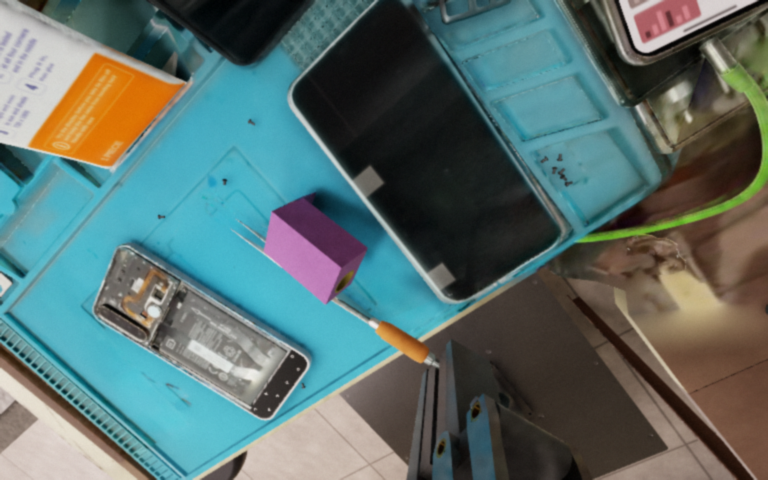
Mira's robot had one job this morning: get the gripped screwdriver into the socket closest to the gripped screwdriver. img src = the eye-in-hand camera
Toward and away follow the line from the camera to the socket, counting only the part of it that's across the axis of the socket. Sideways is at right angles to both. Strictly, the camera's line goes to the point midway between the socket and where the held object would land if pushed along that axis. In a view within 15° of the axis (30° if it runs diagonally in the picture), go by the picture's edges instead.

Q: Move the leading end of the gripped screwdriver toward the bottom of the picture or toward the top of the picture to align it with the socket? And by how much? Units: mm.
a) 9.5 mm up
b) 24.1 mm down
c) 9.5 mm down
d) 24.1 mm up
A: a
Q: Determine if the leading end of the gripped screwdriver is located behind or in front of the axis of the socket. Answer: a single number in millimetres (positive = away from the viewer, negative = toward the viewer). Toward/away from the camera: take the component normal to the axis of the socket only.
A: -0.1
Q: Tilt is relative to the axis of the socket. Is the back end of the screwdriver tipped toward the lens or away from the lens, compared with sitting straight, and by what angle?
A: Away from the lens, 8°
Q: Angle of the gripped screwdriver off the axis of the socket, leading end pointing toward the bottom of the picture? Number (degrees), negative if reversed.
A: 7
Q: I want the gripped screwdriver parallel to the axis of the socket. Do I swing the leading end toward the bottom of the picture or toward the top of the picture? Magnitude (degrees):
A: 7° up
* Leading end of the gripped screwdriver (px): (337, 299)
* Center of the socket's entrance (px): (344, 281)
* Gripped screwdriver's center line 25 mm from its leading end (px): (378, 325)
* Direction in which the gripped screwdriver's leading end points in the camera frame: [-0.85, -0.52, 0.07]
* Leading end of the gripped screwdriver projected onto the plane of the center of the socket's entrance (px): (332, 295)
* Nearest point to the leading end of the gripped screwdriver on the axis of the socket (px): (349, 285)
